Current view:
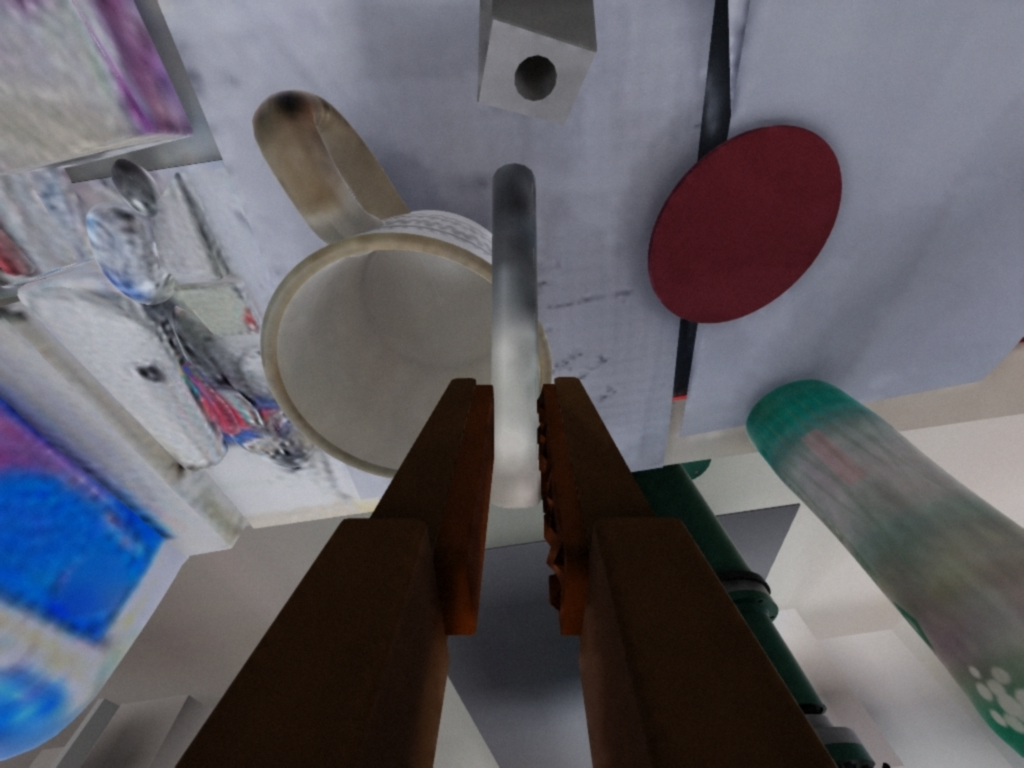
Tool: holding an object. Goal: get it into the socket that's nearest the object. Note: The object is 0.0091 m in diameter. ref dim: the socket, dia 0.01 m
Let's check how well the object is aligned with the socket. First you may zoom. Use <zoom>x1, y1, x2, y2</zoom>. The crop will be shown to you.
<zoom>270, 0, 700, 430</zoom>
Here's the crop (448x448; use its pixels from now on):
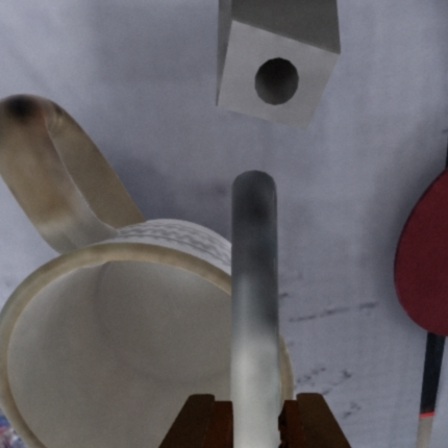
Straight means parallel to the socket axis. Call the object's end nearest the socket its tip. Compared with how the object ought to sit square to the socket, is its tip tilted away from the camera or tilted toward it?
Toward it
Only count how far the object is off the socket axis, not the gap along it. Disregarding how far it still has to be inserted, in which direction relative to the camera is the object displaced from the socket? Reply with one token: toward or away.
toward
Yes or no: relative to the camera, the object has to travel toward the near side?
No
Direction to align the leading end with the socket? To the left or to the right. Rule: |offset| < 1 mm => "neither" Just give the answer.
right
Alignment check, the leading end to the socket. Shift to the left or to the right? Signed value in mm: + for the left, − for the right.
-5.1
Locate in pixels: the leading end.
(254, 185)
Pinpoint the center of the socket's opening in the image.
(276, 82)
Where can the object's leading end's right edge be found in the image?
(276, 184)
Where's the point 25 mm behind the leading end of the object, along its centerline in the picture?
(254, 304)
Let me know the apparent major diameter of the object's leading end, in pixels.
45
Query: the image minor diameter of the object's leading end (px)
33
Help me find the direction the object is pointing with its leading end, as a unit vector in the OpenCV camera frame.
[0.00, -0.99, 0.16]
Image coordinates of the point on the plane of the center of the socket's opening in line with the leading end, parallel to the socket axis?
(253, 69)
